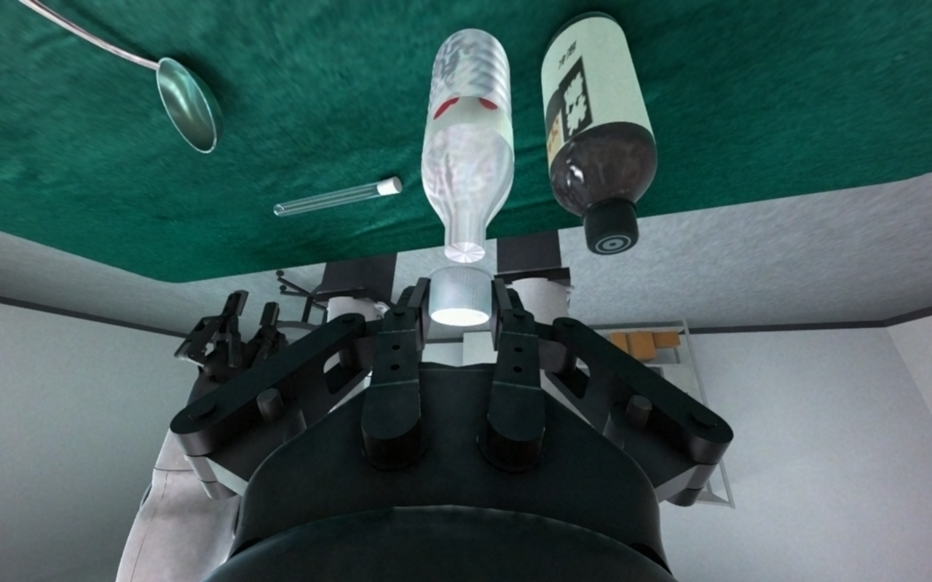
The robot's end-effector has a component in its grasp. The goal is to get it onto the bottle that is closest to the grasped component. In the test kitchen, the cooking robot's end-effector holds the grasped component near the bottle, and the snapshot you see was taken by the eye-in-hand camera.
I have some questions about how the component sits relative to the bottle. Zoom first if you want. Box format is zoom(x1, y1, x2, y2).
zoom(350, 140, 540, 330)
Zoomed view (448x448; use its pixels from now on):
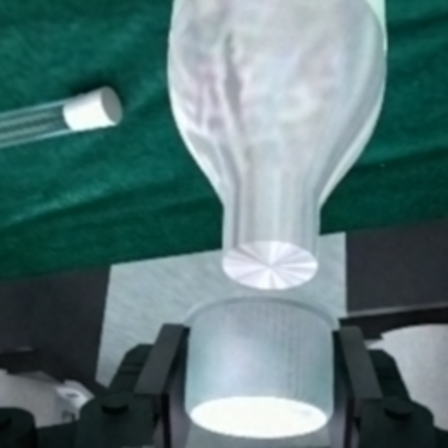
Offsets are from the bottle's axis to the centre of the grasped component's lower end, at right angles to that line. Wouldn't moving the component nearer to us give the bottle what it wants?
No
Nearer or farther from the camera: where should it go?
farther
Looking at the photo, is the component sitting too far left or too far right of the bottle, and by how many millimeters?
Too far left, 1.5 mm
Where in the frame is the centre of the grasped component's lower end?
[261, 325]
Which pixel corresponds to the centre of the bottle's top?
[269, 267]
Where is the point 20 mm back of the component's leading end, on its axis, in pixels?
[258, 409]
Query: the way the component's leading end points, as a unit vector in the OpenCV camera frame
[0.02, -0.92, 0.38]
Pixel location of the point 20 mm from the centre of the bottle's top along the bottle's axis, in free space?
[267, 333]
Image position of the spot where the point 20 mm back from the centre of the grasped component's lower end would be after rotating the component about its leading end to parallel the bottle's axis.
[258, 410]
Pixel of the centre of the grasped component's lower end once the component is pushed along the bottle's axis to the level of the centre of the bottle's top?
[265, 218]
